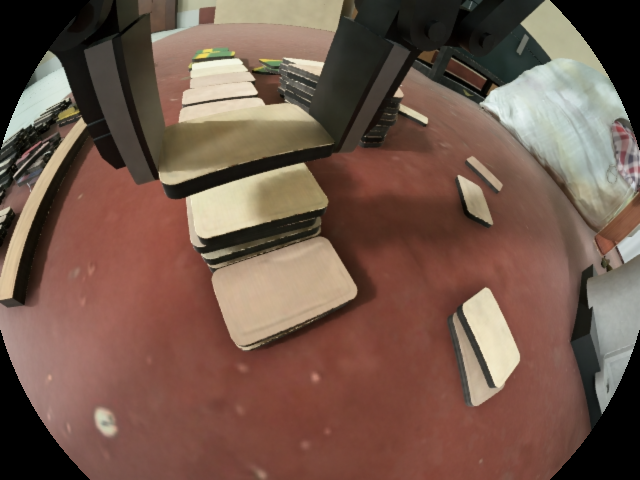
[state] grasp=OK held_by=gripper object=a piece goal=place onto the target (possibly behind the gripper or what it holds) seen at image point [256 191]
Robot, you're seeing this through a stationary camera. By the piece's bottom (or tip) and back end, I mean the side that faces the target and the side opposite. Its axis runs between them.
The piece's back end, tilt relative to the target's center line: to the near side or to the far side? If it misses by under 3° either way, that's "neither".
neither
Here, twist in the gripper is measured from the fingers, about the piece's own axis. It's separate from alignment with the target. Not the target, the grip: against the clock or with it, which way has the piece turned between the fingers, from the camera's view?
against
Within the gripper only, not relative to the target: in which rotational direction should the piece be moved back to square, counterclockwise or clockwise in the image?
Clockwise
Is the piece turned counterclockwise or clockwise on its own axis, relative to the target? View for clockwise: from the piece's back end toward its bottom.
Counterclockwise
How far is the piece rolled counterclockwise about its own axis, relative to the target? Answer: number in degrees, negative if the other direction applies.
8
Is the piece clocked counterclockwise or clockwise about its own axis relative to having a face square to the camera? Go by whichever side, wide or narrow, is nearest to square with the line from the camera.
Counterclockwise
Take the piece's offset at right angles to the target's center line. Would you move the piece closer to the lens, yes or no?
No
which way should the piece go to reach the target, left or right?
right
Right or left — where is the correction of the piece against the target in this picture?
Right
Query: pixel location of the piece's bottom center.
(242, 144)
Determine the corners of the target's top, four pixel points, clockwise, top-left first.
(188, 180), (301, 158), (333, 206), (196, 241)
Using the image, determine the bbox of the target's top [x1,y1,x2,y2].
[188, 158, 333, 241]
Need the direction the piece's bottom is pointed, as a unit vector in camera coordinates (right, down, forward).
[-0.22, 0.56, 0.80]
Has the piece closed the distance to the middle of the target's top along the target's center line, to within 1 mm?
No
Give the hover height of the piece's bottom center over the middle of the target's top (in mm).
21.7
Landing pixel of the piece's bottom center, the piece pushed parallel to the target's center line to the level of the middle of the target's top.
(244, 196)
